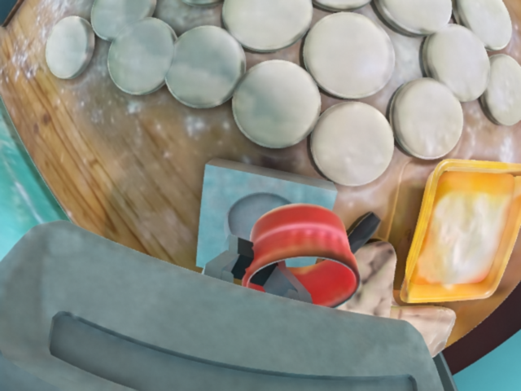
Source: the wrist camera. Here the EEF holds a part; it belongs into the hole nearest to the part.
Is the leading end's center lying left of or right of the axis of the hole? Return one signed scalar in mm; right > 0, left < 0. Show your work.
Leading end at [298, 239], hole at [263, 230]
Gap along the axis ≈ 41.9 mm
Pushed straight in, it lands at [297, 214]
Its miss has a component of 31.9 px right
Scale that way ≈ 1.2 px/mm
Offset = 31.9 / 1.2 = 26.6 mm
Answer: 26.6

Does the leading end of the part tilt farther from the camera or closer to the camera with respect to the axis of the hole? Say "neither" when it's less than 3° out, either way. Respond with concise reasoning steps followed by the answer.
If it were straight, the part would be seen about 29° from end-on
It's seen about 48° from end-on
Its rear end leans 48 - 29 = 19° farther from the camera, so its leading end points closer to the camera
Answer: Closer

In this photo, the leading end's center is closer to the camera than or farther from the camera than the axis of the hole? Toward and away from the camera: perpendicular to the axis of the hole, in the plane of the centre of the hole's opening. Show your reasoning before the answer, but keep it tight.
Leading end at [298, 239], hole at [263, 230]
Gap along the axis ≈ 41.9 mm
Pushed straight in, it lands at [297, 214]
Its miss has a component of 19.3 px closer to the camera
Scale that way ≈ 1.08 px/mm
Offset = 19.3 / 1.08 = 17.9 mm
Answer: Closer
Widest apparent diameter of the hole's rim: 81 px
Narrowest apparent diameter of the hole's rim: 71 px
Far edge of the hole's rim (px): [261, 264]
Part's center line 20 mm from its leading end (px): [299, 263]
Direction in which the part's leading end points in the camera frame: [0.04, -0.62, 0.78]
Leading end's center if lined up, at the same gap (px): [257, 257]
